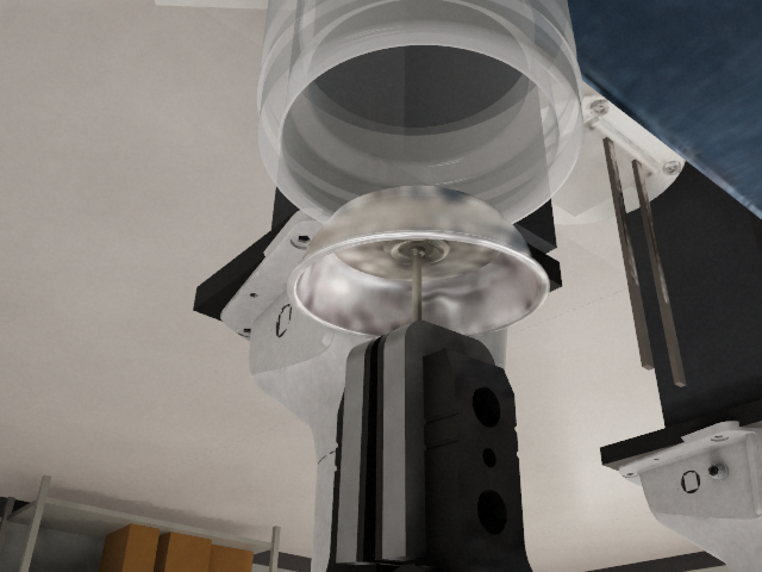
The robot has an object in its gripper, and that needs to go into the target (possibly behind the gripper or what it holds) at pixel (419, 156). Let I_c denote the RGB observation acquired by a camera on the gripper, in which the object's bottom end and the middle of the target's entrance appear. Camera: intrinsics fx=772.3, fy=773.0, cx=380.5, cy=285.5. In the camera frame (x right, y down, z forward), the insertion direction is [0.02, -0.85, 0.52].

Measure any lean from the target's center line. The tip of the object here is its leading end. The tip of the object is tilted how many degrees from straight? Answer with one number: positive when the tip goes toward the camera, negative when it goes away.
+7°

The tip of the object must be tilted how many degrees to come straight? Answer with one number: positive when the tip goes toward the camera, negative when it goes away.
-7°

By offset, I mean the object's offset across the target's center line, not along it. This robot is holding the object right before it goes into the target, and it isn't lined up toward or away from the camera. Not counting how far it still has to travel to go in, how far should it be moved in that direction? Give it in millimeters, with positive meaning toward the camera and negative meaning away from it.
+5.2 mm

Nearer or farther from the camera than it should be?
farther
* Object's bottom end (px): [416, 225]
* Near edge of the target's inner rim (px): [418, 46]
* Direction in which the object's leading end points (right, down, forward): [0.02, -0.91, 0.42]
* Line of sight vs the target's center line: 49°
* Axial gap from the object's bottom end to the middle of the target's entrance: 12.5 mm
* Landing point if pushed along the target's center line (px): [416, 173]
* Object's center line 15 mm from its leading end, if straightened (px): [417, 293]
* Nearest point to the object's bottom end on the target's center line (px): [419, 208]
